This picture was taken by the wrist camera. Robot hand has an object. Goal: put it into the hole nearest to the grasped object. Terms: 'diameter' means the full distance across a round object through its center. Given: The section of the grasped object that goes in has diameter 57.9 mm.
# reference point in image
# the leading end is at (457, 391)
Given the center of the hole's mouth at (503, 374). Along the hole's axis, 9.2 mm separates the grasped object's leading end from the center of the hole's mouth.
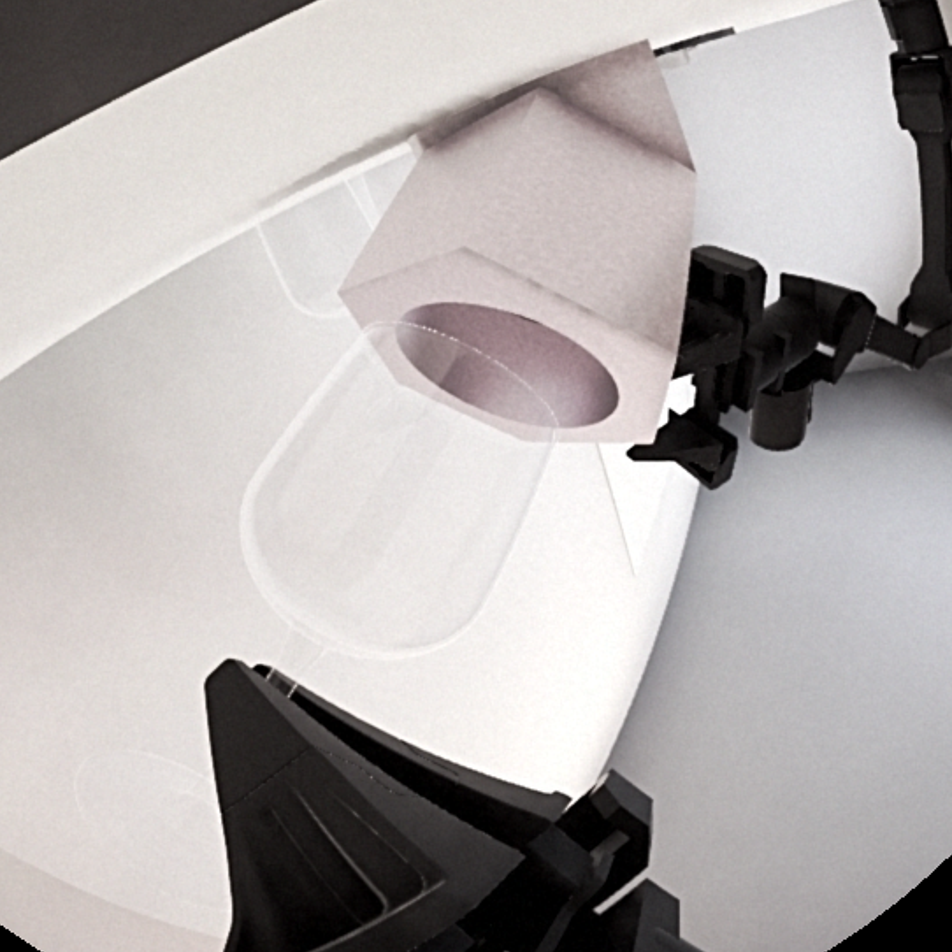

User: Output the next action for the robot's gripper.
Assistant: Swing the object's back end 7 deg right, pivoting on its leading end. Shift the object 9.2 mm right and 1.0 mm farther from the camera. Then guide it straight in.
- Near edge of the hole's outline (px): (530, 318)
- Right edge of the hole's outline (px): (610, 416)
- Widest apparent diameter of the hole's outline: 235 px
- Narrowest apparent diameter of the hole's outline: 103 px
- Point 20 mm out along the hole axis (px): (476, 446)
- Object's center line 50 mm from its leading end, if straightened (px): (373, 585)
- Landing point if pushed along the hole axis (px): (470, 360)
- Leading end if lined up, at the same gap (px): (491, 406)
